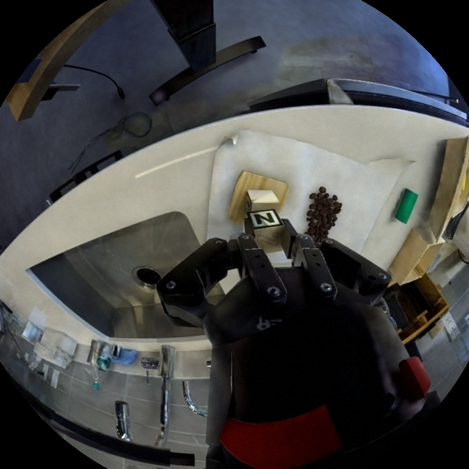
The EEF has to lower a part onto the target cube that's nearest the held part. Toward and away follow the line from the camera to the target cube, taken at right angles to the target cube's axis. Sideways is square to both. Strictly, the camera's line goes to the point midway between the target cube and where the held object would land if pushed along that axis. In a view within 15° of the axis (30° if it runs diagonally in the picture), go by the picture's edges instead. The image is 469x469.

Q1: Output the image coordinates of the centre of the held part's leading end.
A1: (260, 222)
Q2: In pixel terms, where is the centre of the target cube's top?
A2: (264, 215)
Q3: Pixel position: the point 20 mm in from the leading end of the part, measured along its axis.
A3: (265, 234)
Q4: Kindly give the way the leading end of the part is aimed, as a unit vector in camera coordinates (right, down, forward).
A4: [-0.09, -0.61, 0.79]
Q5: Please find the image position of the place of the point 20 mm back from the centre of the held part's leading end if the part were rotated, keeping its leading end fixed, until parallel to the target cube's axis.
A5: (265, 234)
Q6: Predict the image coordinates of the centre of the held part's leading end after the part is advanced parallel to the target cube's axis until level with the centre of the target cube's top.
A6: (260, 220)
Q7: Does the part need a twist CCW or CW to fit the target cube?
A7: It needs an 8° twist CW.
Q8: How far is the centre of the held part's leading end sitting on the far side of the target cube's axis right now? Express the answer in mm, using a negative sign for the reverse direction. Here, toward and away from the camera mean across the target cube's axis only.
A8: 4
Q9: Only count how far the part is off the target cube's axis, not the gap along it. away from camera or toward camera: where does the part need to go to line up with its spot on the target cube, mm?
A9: toward camera, 4 mm
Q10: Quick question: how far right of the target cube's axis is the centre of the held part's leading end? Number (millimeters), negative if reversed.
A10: -6
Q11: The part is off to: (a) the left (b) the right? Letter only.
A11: a
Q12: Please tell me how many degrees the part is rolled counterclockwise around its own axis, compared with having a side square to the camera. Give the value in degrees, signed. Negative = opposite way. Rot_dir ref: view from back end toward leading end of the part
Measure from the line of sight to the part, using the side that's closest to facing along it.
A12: -15
